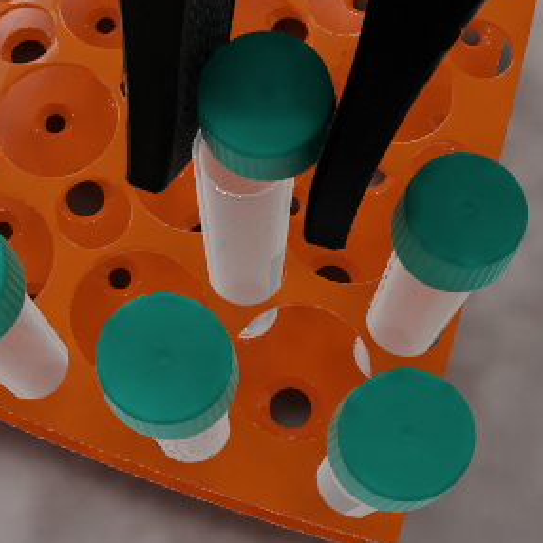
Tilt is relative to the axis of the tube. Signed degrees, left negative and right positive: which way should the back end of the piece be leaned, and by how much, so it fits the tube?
+3°
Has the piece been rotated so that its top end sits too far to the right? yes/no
no
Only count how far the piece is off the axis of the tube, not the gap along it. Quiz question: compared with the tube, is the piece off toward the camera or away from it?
Away from it
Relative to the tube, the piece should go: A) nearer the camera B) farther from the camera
A
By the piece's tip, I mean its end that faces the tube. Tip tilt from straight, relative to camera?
9° away from the camera.
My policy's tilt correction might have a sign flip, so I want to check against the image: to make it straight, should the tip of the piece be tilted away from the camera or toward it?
The tip should be tilted toward the camera.
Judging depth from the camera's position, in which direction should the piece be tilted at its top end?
Away from the camera's position
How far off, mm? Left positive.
-3.5 mm
